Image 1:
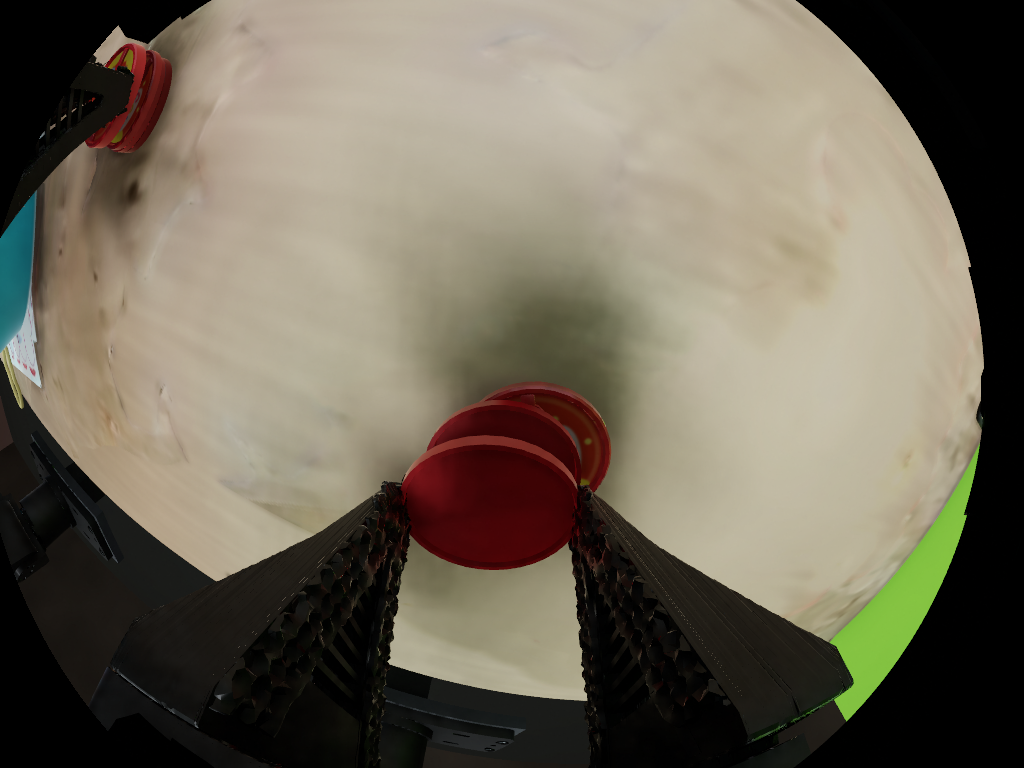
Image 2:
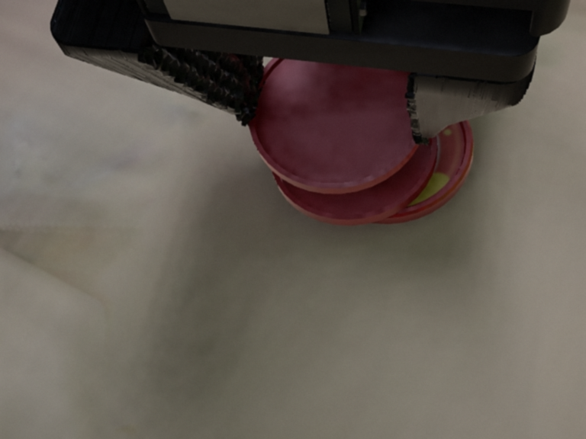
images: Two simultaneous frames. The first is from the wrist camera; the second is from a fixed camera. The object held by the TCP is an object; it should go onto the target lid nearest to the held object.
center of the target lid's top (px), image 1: (501, 477)
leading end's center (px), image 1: (489, 507)
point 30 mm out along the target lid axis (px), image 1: (492, 545)
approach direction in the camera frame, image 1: [0.05, -0.35, 0.94]
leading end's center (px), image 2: (337, 113)
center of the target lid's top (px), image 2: (351, 145)
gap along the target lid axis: 15 mm
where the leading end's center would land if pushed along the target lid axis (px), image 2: (344, 143)
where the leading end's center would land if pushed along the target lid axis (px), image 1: (494, 476)

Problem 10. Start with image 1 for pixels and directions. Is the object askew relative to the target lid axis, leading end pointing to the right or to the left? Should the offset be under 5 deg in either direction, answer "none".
none

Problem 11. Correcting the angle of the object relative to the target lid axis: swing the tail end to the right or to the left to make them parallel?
left

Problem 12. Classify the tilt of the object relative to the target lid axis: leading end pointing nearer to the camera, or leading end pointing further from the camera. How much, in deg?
nearer, 5.7 deg

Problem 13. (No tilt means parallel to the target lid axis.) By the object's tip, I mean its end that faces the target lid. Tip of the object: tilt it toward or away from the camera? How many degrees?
Away, 5.7°

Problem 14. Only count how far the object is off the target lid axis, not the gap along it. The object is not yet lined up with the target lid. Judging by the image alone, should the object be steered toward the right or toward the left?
Toward the right

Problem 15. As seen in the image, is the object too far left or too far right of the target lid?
Too far left

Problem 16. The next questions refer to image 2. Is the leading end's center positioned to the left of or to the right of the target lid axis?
left

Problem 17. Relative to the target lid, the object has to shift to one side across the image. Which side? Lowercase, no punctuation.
right
